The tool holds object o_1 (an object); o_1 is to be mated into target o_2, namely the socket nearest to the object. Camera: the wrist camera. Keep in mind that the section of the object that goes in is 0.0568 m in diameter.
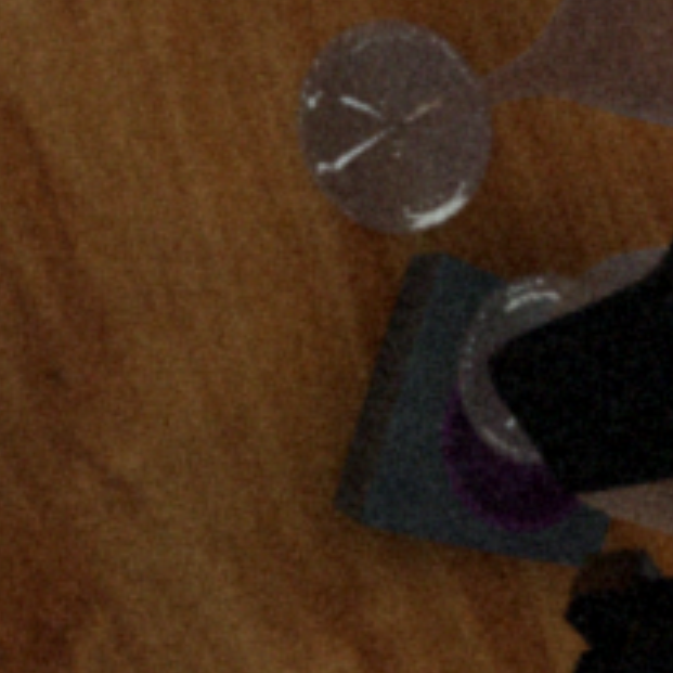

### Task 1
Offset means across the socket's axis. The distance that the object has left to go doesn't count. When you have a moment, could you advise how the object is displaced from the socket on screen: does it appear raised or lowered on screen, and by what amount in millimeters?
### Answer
Raised, 19.5 mm
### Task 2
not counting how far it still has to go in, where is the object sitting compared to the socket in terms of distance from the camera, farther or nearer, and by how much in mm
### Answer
nearer, 13.7 mm
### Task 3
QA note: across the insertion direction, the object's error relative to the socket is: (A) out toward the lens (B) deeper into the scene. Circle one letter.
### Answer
A
